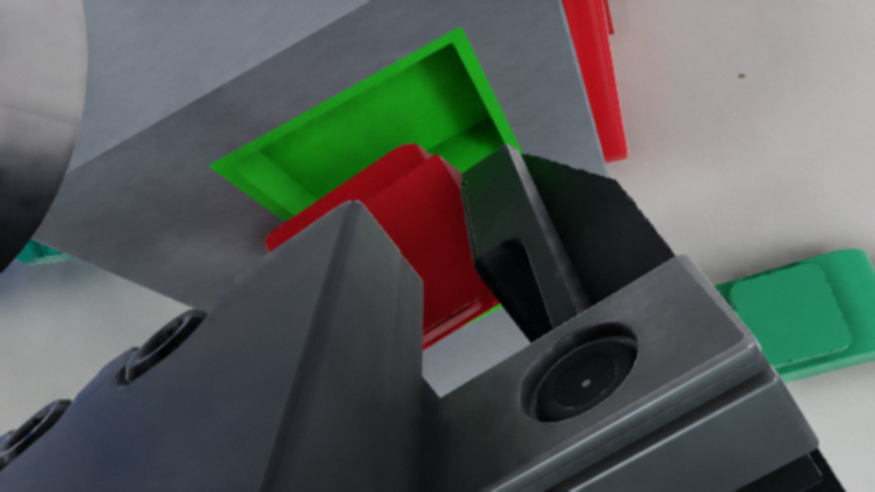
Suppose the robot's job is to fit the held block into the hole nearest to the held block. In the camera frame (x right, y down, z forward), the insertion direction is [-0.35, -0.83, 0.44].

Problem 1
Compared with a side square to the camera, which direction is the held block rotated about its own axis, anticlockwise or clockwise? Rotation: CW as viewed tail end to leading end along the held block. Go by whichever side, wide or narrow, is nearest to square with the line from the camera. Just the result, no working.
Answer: anticlockwise
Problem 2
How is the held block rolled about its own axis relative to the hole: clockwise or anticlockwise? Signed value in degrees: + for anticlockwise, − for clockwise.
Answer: 3
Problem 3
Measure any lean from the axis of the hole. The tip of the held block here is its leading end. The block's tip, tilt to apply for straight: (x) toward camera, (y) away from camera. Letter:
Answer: y
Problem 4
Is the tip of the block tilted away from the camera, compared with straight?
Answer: No
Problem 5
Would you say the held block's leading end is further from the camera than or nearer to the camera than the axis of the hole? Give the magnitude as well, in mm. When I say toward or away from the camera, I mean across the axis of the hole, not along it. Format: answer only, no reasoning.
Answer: 2 mm nearer
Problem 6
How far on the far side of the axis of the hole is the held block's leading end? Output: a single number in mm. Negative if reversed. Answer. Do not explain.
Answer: -2
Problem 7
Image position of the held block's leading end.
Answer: x=362, y=202
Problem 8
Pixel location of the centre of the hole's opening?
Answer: x=386, y=161
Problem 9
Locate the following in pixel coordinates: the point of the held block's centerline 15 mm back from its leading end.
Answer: x=410, y=285
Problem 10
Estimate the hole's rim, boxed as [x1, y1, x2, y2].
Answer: [227, 42, 512, 248]
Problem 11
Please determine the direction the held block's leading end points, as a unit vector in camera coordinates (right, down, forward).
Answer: [-0.51, -0.84, 0.18]
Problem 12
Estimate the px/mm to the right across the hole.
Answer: 6.2
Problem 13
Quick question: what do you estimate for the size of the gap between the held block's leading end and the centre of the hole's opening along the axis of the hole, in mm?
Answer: 7
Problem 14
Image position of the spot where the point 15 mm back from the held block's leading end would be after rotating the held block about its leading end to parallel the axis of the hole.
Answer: x=393, y=285
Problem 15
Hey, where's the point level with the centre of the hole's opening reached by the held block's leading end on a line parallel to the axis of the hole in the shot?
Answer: x=349, y=168
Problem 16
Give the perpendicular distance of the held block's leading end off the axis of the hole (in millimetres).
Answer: 6
